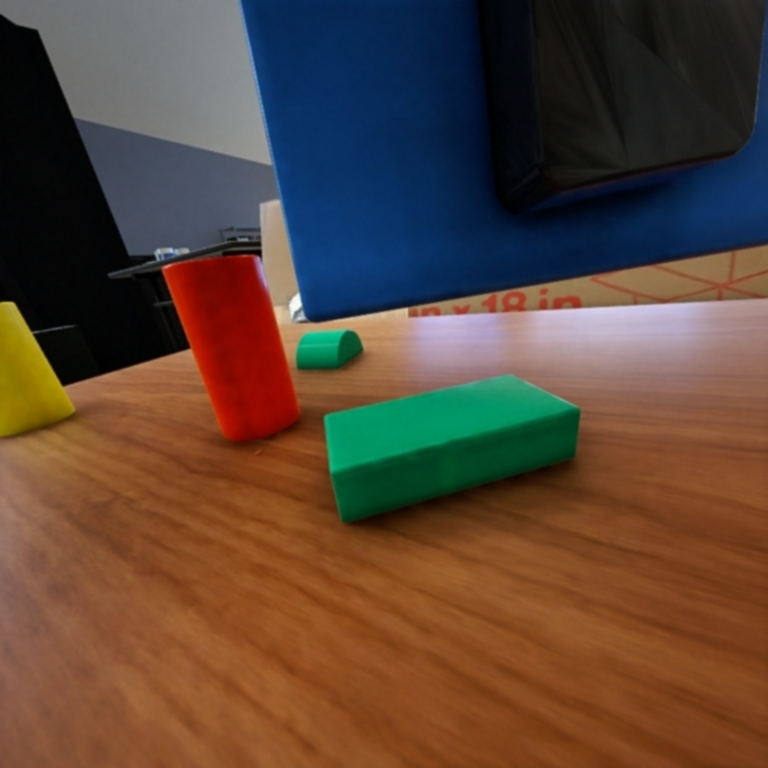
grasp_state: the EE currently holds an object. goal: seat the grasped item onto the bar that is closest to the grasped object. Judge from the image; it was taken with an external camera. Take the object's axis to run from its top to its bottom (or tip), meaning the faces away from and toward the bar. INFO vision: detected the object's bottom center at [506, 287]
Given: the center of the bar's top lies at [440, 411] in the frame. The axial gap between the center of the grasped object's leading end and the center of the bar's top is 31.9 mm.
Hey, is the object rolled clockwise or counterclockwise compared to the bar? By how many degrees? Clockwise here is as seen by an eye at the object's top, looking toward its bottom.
1° counterclockwise
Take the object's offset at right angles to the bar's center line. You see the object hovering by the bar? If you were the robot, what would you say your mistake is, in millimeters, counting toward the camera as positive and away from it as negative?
+22.2 mm
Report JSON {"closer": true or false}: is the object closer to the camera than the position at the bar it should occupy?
{"closer": true}
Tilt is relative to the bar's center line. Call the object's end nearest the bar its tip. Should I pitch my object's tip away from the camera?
Yes.
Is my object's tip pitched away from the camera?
No.
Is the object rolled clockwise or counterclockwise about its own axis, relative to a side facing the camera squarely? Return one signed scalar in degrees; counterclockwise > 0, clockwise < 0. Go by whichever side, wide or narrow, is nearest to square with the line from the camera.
35
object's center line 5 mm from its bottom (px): [504, 251]
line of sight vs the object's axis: 89°
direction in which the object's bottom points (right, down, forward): [0.16, 0.95, 0.26]
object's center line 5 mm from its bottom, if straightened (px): [507, 251]
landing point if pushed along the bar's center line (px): [505, 464]
